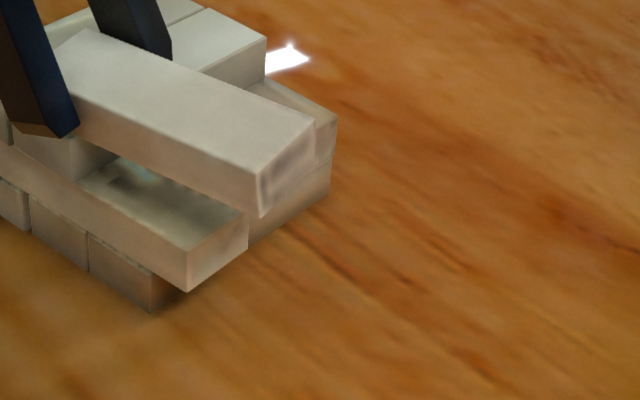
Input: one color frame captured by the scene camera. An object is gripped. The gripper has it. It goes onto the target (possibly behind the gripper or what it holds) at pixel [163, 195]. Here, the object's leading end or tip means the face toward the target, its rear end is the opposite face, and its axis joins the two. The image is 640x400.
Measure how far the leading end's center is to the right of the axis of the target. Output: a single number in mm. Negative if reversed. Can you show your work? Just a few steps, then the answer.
Leading end at (171, 140), target at (163, 195)
Gap along the axis ≈ 17.3 mm
Pushed straight on, it lands at (171, 193)
Its miss has a component of 8.1 px to the right
Scale that way ≈ 3.85 px/mm
Offset = 8.1 / 3.85 = 2.1 mm
Answer: +2.1
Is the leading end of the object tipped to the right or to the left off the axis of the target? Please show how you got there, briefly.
Leading end at (171, 140)
10 mm back along its center line: (166, 108)
If it were straight, that would be at (170, 107)
The difference has a component of 4.9 px to the left
At about 4.07 px/mm, that's 4.9 / 4.07 = 1.2 mm
Its rear end leans asin(1.2 / 10) = 7° that way, so its leading end points to the right
Answer: right
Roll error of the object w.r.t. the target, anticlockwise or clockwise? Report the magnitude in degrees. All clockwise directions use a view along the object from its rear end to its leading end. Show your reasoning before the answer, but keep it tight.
Across its leading end, its midline runs from (139, 166) to (201, 115)
Matched to the target, that would run from (137, 165) to (203, 116)
So it's rolled about 3° anticlockwise
Answer: 3° anticlockwise
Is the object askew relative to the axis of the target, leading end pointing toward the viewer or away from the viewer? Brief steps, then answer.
If it were straight, the object would be seen about 55° from end-on
It's seen about 52° from end-on
Its rear end leans 55 - 52 = 3° toward the viewer, so its leading end points away from the viewer
Answer: away
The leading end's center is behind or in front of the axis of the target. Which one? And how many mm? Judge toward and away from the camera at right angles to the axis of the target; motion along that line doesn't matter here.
0.7 mm behind
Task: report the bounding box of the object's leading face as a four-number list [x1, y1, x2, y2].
[32, 70, 319, 221]
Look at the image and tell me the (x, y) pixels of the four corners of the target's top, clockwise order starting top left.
(75, 184), (142, 144), (252, 206), (187, 252)
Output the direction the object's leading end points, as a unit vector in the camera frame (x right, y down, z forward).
[0.05, 0.74, 0.67]
